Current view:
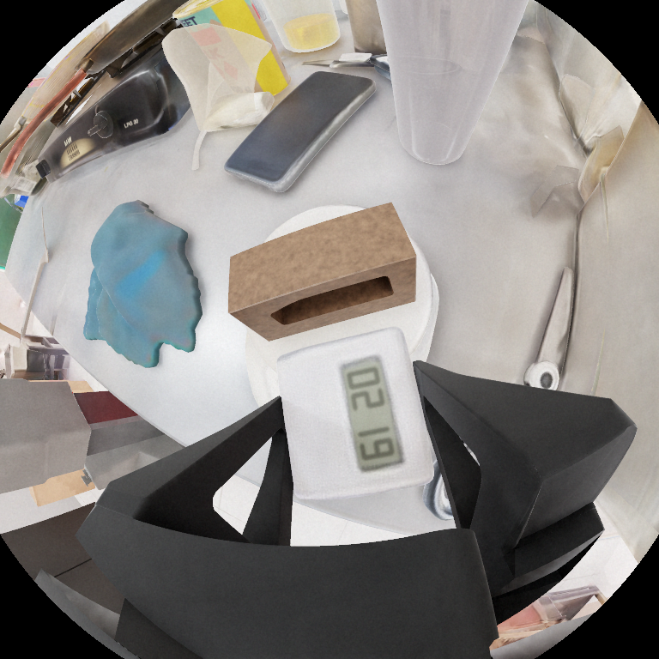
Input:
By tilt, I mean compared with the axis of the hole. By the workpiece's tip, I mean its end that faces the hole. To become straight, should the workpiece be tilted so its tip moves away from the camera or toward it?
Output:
It should be tilted so its tip moves away from the camera.
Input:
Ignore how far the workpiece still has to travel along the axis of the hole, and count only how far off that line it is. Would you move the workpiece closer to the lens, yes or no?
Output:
Yes
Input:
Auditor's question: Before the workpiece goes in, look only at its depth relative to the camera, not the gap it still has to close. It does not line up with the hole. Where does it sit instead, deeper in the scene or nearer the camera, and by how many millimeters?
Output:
Deeper in the scene, 1.6 mm
